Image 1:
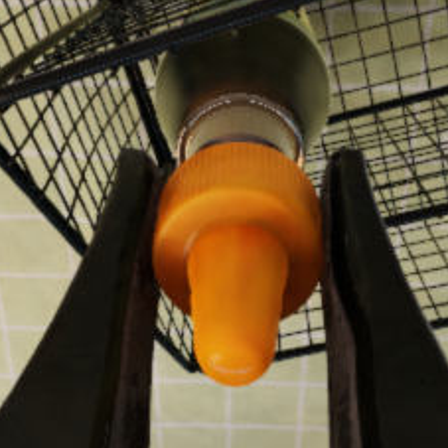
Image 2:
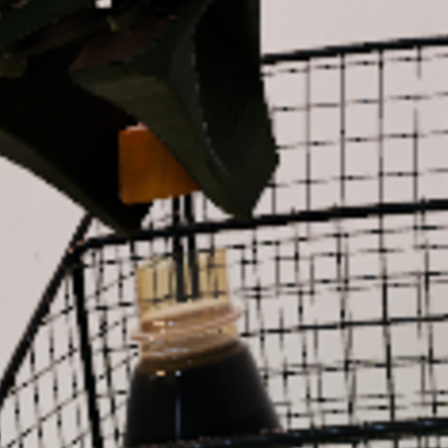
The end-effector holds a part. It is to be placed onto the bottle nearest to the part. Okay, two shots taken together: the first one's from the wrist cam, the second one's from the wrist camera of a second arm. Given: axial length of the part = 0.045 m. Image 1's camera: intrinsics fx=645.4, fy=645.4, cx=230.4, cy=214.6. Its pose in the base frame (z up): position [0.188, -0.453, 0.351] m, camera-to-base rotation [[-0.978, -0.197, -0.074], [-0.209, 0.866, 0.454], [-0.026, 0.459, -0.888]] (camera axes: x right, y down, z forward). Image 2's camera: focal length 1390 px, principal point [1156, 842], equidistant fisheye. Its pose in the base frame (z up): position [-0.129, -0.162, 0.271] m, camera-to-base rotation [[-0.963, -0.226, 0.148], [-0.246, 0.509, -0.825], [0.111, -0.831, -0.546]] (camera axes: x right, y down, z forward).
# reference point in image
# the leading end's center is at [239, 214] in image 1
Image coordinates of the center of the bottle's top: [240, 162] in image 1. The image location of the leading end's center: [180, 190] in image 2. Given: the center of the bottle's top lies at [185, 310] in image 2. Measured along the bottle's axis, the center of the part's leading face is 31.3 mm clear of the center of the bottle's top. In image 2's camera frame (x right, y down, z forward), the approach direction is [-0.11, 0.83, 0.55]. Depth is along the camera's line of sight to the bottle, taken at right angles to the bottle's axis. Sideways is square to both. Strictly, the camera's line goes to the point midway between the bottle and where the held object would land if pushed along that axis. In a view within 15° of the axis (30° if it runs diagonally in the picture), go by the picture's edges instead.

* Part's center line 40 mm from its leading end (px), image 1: [234, 348]
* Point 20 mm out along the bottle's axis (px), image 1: [239, 198]
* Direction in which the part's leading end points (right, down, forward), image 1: [0.03, -0.48, 0.88]
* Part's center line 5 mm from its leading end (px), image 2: [178, 170]
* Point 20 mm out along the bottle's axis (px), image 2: [178, 234]
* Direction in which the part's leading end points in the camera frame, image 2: [-0.11, 0.82, 0.56]
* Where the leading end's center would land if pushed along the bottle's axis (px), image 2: [190, 309]
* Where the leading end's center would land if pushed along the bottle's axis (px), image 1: [241, 155]
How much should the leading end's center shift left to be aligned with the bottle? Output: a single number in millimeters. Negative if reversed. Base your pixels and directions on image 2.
1.4
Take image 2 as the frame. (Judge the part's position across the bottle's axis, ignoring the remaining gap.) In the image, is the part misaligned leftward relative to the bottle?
No
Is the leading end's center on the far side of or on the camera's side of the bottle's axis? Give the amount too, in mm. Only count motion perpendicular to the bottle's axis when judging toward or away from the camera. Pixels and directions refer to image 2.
Far side, 1.3 mm
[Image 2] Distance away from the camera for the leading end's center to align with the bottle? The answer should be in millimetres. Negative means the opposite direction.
-1.3
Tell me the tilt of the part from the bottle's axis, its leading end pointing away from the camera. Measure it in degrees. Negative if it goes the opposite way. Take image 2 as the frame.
1
